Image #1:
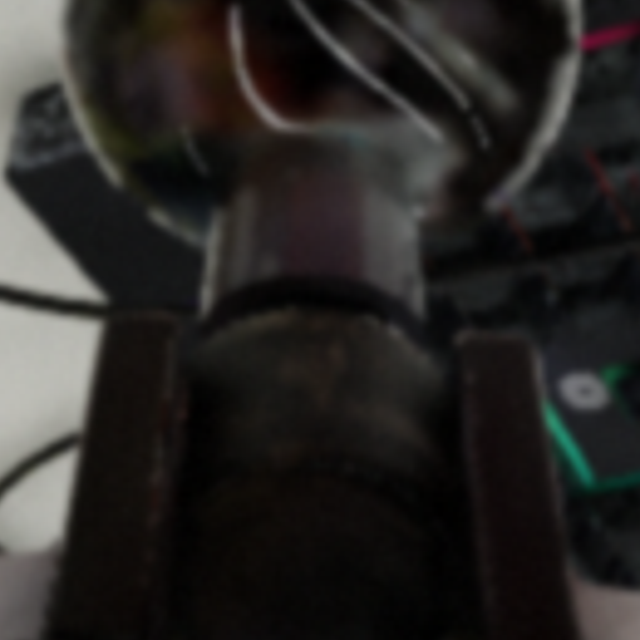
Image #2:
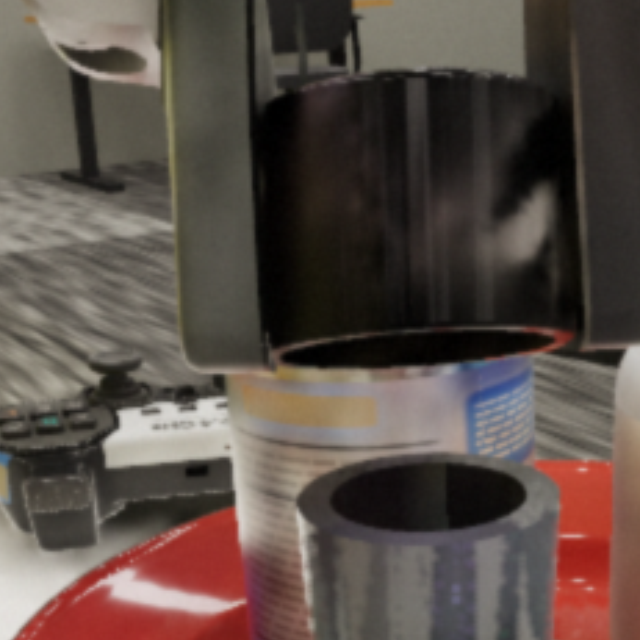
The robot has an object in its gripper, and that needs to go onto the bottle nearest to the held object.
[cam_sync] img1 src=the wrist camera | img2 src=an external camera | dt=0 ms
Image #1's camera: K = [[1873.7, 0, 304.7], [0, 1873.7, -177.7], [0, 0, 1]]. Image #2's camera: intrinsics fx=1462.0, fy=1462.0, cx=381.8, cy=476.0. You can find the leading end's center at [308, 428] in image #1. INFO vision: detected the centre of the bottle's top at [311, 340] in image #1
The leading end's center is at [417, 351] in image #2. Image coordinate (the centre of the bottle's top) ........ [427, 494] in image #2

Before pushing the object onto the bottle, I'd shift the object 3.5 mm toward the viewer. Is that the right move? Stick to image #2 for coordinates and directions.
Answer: No. Tilt the object's rear end 21° toward the viewer, pivoting on its leading end. Then make that move, and slide it straight on.
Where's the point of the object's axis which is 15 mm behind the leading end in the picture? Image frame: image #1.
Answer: [308, 542]
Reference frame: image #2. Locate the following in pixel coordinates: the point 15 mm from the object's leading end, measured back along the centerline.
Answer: [406, 174]
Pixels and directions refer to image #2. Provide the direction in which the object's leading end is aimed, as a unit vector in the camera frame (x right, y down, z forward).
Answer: [0.06, 1.00, -0.03]
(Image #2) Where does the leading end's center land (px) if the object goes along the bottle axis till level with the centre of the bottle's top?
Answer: [421, 481]
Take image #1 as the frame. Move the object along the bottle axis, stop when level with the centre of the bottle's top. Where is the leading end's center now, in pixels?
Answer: [311, 319]
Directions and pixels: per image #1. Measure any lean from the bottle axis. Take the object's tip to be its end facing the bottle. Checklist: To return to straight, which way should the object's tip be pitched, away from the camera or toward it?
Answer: The tip should be pitched 21° toward the camera.
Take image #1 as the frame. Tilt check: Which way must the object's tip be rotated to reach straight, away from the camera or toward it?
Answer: The tip must be rotated 21° toward the camera.
